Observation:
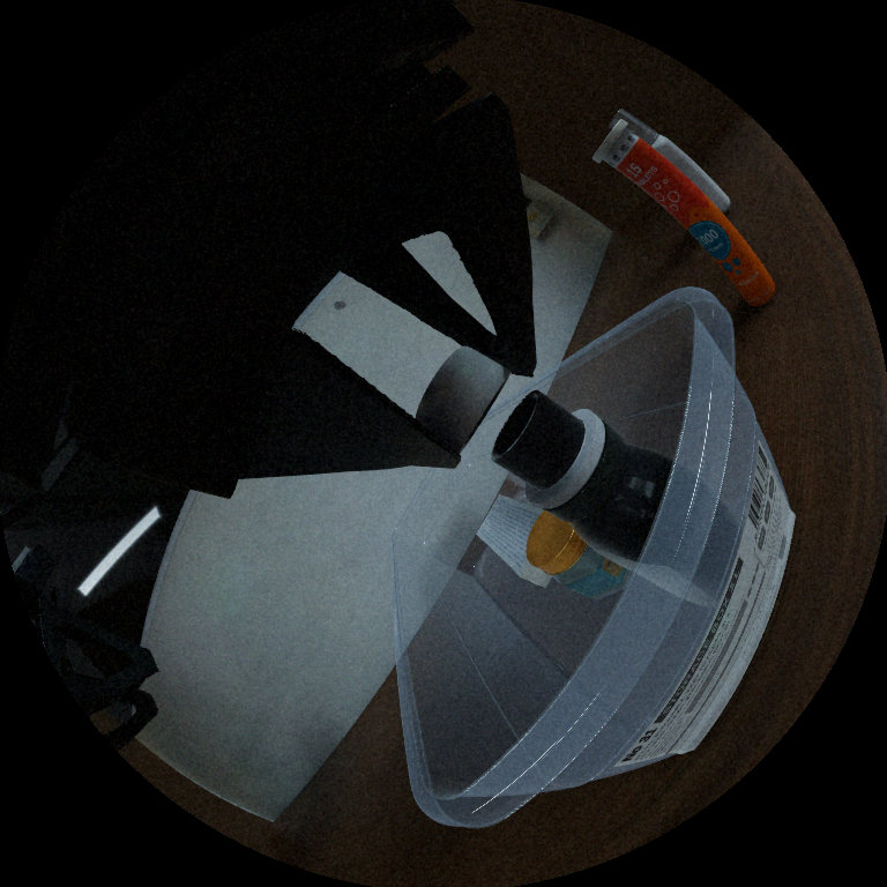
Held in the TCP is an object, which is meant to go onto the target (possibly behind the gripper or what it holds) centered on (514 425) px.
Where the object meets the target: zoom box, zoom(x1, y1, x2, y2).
zoom(390, 320, 570, 500)
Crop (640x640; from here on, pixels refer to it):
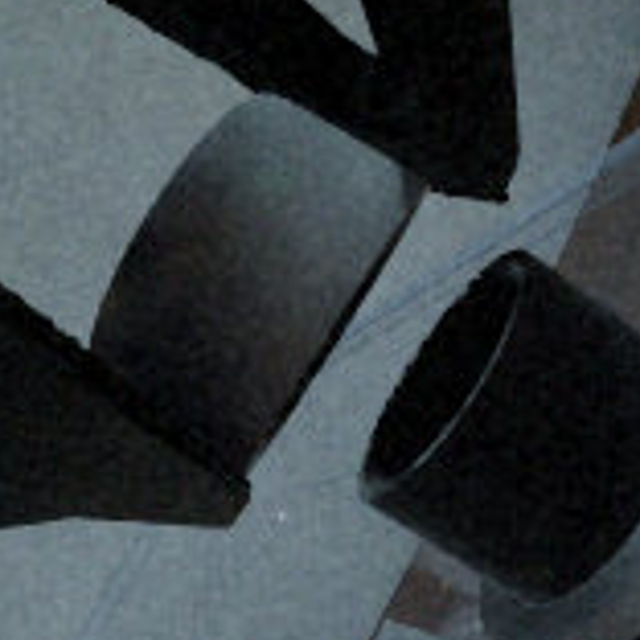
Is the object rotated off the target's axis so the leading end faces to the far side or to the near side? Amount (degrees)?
Near side, 11°
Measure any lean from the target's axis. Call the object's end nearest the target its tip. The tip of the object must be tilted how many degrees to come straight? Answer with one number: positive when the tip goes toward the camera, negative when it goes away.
-11°
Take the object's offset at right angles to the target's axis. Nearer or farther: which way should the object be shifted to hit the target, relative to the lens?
Nearer
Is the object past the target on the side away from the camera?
Yes
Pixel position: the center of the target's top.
[441, 374]
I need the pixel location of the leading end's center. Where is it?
[337, 332]
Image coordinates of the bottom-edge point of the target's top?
[359, 500]
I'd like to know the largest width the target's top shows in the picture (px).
302 px
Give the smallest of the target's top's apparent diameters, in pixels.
78 px
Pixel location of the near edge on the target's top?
[480, 397]
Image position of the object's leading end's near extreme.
[330, 330]
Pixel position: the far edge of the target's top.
[412, 356]
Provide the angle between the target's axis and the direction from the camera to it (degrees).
75°
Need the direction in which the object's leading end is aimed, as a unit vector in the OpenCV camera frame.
[0.84, 0.54, -0.10]
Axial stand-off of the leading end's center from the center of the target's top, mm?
6 mm
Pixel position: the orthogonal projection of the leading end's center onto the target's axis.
[376, 331]
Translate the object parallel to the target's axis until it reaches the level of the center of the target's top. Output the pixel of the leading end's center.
[393, 368]
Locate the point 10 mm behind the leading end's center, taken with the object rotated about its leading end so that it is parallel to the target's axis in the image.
[238, 270]
